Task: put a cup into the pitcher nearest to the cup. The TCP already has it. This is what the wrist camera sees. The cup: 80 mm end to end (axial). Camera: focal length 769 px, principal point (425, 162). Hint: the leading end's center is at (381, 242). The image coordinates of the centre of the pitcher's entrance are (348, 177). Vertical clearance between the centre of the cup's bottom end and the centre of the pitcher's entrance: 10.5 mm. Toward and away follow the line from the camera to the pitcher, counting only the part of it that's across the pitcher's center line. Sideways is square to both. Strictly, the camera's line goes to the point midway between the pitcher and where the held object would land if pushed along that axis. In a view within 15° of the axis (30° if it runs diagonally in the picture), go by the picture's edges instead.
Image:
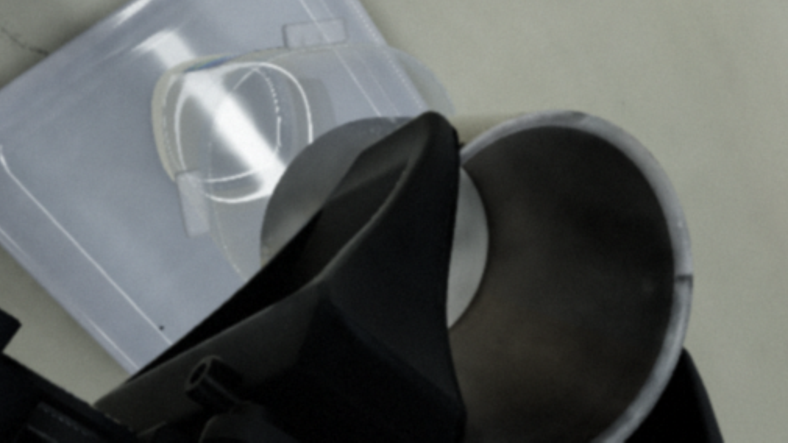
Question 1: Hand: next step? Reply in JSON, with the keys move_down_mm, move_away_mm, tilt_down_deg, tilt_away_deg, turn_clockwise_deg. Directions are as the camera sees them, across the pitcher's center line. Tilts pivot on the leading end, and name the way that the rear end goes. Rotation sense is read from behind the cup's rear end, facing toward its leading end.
{"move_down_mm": -11.8, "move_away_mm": -13.7, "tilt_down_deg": 6, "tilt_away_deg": 2, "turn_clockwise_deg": 0}
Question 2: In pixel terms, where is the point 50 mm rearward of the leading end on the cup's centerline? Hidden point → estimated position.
(475, 270)
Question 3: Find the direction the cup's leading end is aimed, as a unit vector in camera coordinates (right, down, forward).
[-0.47, -0.04, 0.88]
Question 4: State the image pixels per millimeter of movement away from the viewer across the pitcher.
3.3
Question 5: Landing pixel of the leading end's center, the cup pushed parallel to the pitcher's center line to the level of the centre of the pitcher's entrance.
(367, 233)
